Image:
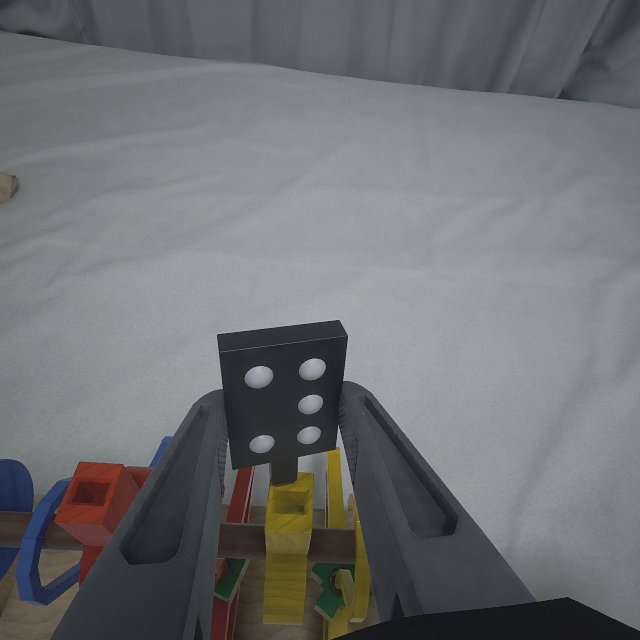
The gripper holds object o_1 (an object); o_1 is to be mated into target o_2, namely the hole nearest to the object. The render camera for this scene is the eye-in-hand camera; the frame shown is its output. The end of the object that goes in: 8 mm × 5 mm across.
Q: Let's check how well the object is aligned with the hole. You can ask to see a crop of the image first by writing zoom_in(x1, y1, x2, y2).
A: zoom_in(210, 400, 350, 540)
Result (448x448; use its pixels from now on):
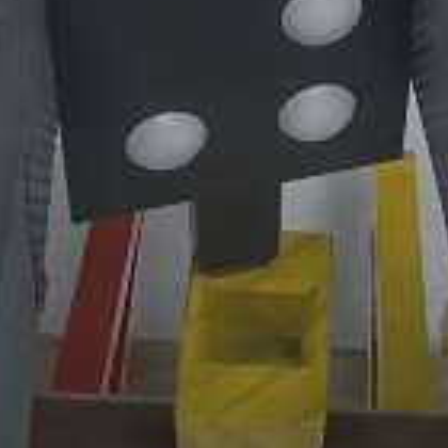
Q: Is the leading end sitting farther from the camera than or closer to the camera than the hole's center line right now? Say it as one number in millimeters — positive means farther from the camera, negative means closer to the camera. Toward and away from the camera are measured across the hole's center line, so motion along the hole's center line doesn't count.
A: 4.8
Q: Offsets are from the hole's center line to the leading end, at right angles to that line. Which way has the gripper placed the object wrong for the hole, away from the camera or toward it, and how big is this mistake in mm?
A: Away from the camera, 4.8 mm.
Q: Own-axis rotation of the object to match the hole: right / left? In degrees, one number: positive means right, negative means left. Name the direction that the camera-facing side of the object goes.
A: -16
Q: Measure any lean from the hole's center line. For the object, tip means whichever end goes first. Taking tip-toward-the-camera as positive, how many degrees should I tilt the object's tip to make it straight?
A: -14 degrees
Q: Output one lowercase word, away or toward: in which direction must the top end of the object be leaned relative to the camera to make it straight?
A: toward
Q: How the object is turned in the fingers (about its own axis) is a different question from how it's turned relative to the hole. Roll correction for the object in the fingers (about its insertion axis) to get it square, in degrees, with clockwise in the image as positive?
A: 9°
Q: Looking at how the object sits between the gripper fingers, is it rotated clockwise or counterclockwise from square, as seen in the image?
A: Counterclockwise
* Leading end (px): (234, 261)
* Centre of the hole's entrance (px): (257, 320)
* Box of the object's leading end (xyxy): [195, 236, 274, 286]
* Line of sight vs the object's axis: 34°
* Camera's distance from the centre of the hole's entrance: 14.1 cm
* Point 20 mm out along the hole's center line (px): (261, 239)
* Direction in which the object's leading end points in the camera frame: [-0.05, 0.82, 0.57]
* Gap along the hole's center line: 2.4 mm
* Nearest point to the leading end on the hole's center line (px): (257, 311)
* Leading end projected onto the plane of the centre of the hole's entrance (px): (234, 270)
